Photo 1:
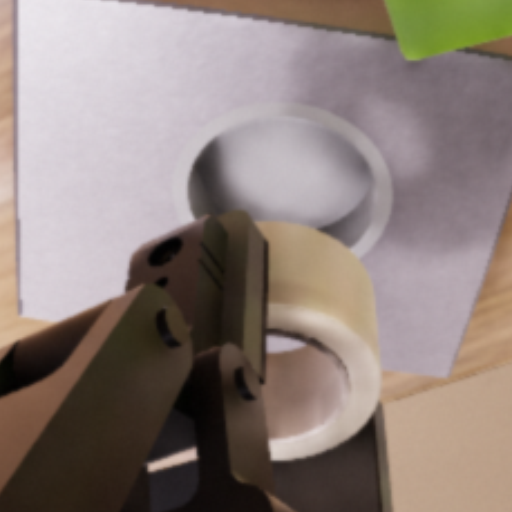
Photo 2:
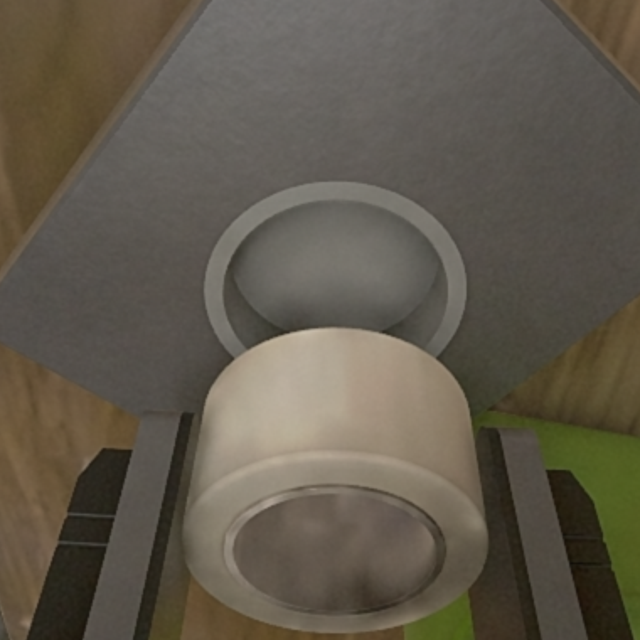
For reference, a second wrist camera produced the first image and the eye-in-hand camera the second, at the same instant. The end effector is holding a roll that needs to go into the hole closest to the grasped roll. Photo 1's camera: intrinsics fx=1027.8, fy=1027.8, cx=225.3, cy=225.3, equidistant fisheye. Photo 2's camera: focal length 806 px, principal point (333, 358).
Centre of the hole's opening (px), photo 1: (281, 197)
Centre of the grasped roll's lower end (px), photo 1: (270, 302)
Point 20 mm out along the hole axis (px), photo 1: (276, 256)
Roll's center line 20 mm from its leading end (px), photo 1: (268, 378)
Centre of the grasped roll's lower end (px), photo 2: (336, 426)
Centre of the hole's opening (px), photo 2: (335, 300)
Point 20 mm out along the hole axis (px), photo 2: (336, 371)
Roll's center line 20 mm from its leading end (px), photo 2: (334, 537)
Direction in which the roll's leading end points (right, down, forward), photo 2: [0.01, -0.67, 0.74]
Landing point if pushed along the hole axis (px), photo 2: (334, 297)
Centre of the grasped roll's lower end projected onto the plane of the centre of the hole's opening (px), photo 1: (280, 199)
